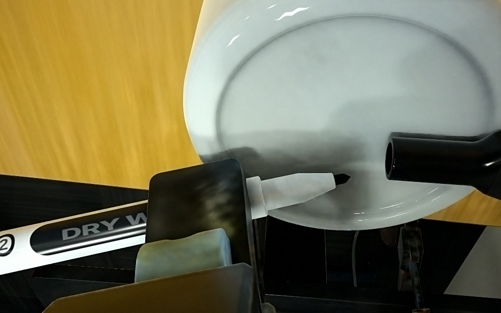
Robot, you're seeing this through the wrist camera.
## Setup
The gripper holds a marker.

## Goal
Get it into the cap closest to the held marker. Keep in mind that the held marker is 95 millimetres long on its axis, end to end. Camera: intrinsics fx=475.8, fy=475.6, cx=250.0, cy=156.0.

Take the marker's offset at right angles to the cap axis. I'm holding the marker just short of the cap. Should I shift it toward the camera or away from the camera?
I should shift it toward the camera.

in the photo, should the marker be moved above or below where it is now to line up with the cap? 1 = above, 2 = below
1

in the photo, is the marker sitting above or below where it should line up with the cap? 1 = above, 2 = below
2

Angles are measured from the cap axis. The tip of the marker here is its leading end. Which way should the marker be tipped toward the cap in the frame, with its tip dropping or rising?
dropping

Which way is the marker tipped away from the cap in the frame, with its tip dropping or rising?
rising

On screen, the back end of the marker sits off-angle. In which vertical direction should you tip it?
Up
